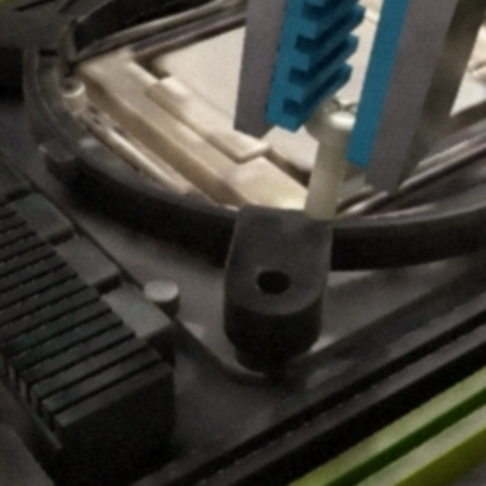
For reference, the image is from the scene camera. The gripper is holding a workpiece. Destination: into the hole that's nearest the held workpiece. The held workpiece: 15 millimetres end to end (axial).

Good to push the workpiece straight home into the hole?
No. Tilt the workpiece's top 8° to the left and 3° nearer to the camera, pivoting on its lower end. Move the workpiece 5 mm to the left and 11 mm nearer to the camera. Then guide it straight in.
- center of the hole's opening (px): (273, 281)
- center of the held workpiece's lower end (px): (318, 213)
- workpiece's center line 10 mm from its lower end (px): (334, 145)
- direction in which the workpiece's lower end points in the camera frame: [-0.12, 0.83, 0.55]
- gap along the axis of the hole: 2 mm
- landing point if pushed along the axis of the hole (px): (317, 226)
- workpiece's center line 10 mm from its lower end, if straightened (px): (322, 146)
